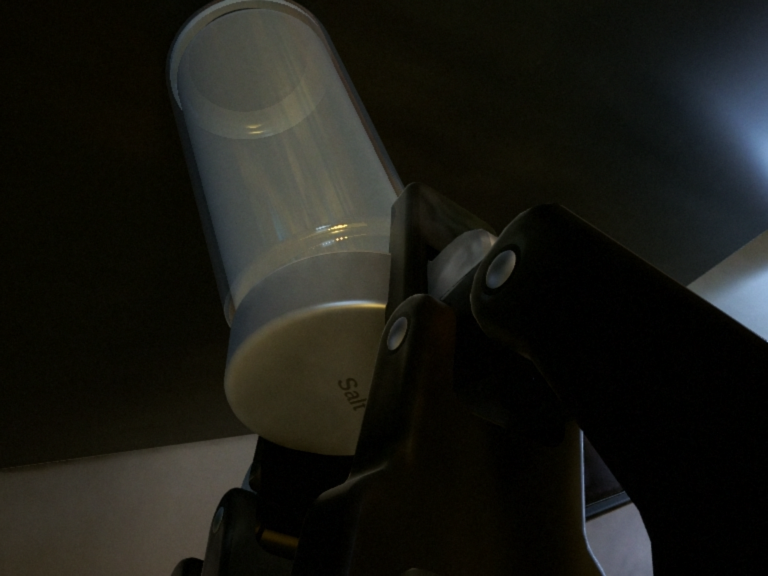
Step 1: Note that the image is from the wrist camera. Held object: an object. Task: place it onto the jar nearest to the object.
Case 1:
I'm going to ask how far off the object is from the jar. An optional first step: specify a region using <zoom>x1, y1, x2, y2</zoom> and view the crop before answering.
<zoom>130, 130, 530, 530</zoom>
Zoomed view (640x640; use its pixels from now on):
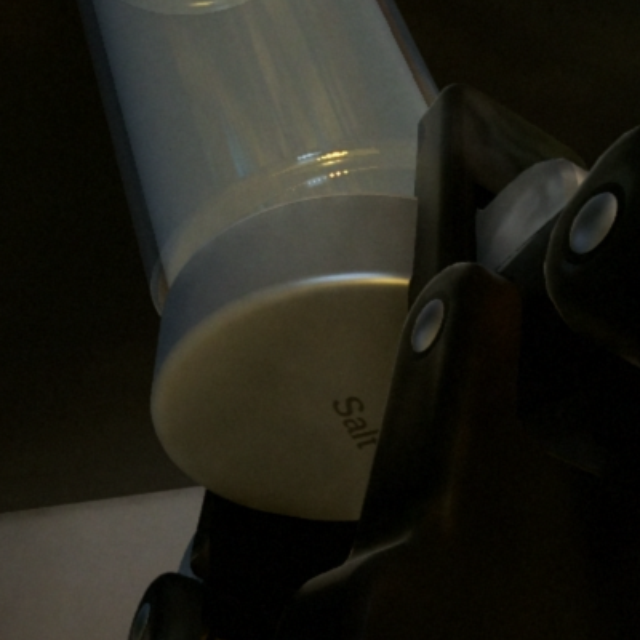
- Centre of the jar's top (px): (331, 270)
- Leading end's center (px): (352, 330)
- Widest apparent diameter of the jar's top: 340 px
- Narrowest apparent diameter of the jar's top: 167 px
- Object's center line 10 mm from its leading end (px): (357, 398)
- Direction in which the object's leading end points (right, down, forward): [-0.09, -0.70, 0.71]
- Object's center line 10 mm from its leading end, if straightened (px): (380, 404)
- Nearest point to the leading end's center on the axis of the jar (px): (354, 330)
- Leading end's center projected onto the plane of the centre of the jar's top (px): (330, 269)

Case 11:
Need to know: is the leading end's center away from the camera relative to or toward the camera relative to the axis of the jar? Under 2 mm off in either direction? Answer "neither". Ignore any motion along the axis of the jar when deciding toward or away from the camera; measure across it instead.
neither

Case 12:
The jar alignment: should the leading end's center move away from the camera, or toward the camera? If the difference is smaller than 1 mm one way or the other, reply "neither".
neither

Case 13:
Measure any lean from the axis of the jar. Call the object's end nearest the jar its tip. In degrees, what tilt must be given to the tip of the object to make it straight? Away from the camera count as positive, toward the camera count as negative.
-17°

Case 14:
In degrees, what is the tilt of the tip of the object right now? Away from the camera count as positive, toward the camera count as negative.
+17°

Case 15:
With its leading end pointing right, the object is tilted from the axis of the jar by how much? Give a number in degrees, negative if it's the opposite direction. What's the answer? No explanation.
12

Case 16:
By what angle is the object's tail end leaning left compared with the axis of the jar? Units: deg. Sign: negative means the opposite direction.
12
